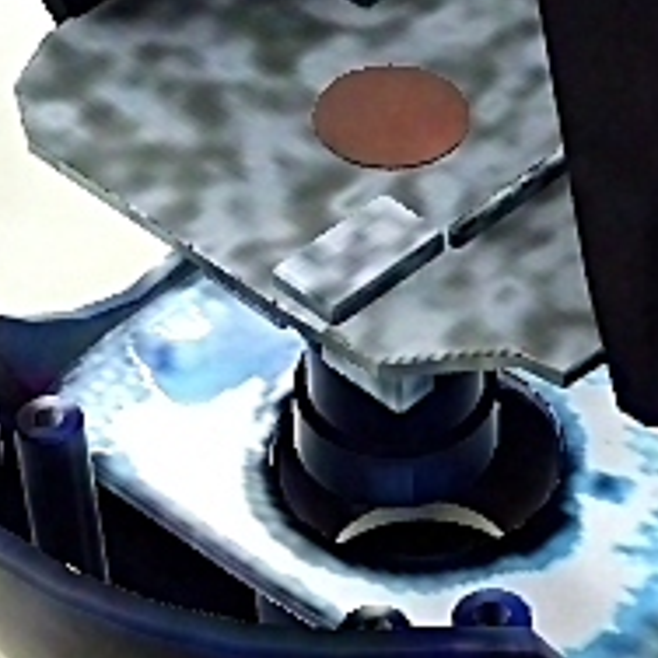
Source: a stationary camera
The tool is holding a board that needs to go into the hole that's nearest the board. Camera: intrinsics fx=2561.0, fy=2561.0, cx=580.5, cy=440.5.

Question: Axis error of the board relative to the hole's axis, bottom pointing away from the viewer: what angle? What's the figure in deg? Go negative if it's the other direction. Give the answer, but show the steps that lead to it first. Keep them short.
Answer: Bottom at (396, 437)
30 mm back along its center line: (392, 152)
If it were straight, that would be at (385, 134)
The difference has a component of 17.6 px toward the viewer
At about 8.41 px/mm, that's 17.6 / 8.41 = 2.1 mm
Its top leans asin(2.1 / 30) = 4° that way, so its bottom points away from the viewer
Answer: 4

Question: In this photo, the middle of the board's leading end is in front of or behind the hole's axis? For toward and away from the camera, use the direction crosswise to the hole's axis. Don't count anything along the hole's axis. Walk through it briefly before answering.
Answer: Bottom at (396, 437), hole at (417, 449)
Gap along the axis ≈ 3.2 mm
Pushed straight in, it lands at (397, 466)
Its miss has a component of 16.8 px toward the viewer
Scale that way ≈ 8.52 px/mm
Offset = 16.8 / 8.52 = 2.0 mm
Answer: In front
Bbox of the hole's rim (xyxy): [271, 351, 563, 553]
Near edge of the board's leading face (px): (398, 513)
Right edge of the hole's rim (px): (564, 444)
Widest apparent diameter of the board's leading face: 201 px
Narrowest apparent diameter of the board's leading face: 147 px
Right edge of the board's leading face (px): (497, 434)
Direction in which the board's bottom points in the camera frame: [-0.04, 0.68, 0.74]
